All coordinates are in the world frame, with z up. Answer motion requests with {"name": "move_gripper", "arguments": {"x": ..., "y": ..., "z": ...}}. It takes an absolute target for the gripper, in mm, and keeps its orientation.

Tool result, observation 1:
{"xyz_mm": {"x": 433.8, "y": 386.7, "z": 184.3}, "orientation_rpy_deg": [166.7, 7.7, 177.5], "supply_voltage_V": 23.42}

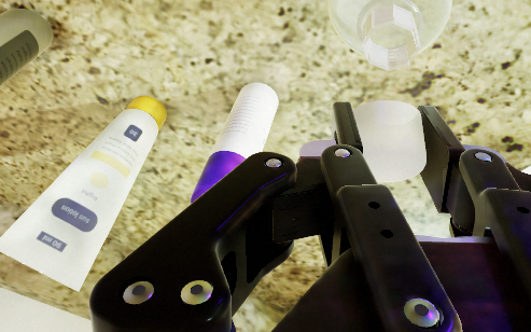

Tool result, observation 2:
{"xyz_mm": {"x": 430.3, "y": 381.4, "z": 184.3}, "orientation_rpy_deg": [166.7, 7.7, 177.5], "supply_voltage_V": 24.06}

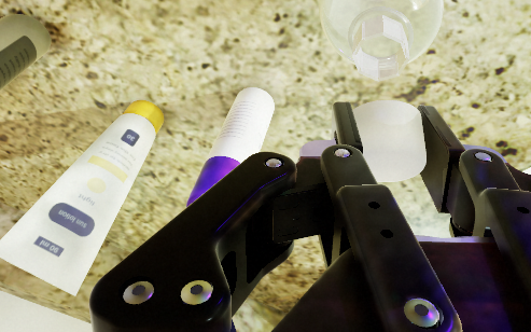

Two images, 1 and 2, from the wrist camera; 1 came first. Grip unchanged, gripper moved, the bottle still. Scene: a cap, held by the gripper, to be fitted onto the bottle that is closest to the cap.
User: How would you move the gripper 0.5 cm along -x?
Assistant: {"name": "move_gripper", "arguments": {"x": 425.3, "y": 381.4, "z": 184.3}}

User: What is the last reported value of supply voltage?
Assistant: 24.06 V
